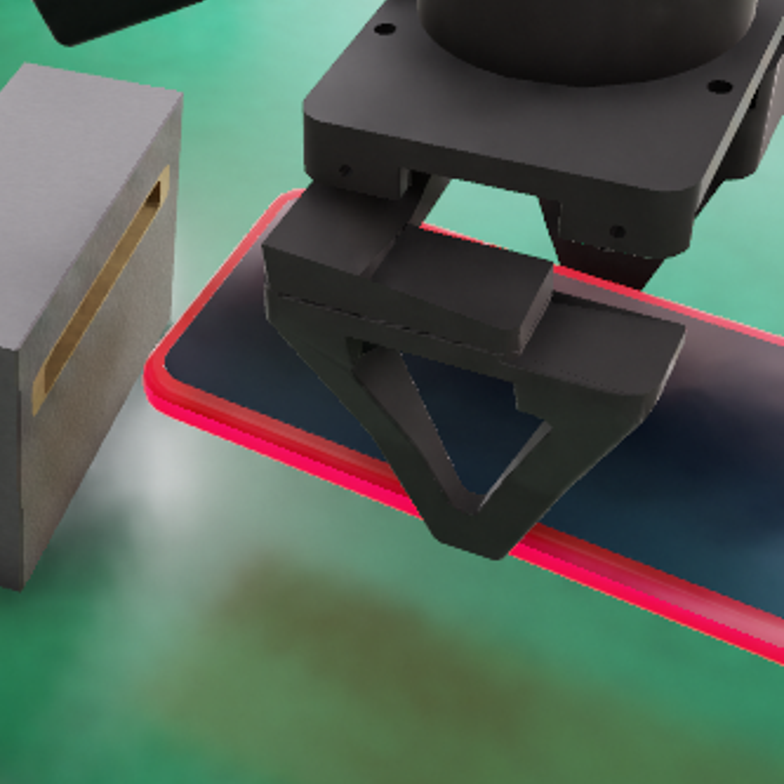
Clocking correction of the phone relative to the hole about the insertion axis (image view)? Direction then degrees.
CW 6 deg

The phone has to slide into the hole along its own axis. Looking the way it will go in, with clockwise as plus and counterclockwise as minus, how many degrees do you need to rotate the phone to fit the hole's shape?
+6°

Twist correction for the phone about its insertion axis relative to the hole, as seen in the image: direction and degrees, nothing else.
clockwise 6°

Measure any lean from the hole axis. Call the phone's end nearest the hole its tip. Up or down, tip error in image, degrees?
Up 7°

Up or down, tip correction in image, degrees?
Down 7°

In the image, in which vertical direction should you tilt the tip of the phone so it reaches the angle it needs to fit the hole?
Down

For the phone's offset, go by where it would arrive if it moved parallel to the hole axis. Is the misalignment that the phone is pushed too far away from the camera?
No

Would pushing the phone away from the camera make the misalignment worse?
No

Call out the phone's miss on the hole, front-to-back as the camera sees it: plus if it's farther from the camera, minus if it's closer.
-4 mm

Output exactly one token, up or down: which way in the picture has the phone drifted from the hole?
up

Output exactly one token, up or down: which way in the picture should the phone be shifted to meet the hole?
down

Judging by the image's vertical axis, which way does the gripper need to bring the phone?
Down

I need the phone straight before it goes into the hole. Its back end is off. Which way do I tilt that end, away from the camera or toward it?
Away from the camera.

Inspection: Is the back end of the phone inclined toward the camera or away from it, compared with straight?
The back end is inclined 8° toward the camera.
